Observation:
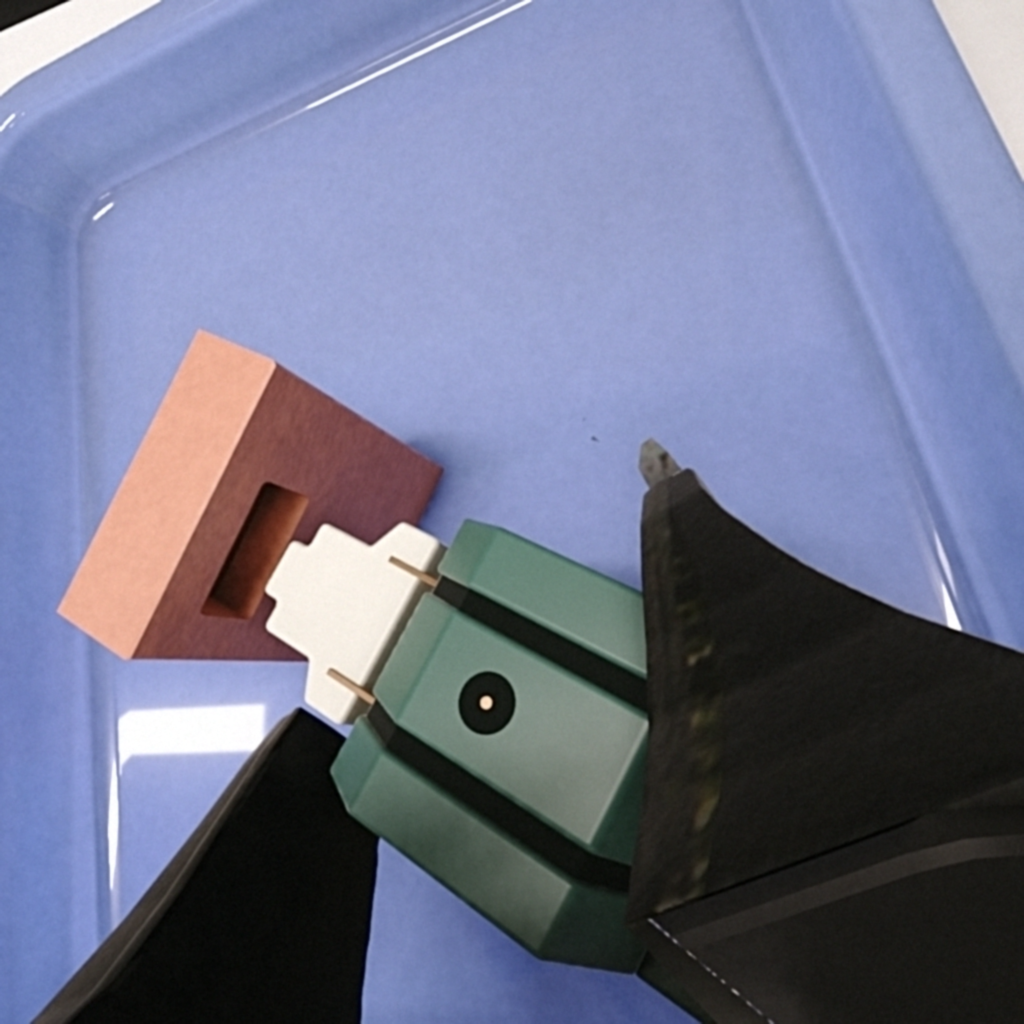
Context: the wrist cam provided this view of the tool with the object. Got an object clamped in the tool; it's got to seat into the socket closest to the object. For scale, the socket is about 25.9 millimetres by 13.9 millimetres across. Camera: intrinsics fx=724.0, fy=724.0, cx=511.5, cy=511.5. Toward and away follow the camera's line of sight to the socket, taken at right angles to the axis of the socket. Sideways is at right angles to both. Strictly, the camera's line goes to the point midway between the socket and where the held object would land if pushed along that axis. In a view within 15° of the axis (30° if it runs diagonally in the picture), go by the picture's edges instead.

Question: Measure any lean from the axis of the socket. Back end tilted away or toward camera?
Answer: toward
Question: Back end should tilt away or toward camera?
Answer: away
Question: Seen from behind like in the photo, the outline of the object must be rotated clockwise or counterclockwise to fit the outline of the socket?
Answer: counterclockwise
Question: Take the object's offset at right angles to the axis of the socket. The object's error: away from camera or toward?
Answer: Toward the camera.
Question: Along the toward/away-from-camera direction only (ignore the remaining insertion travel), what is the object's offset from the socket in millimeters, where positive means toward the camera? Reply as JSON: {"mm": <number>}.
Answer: {"mm": 3}
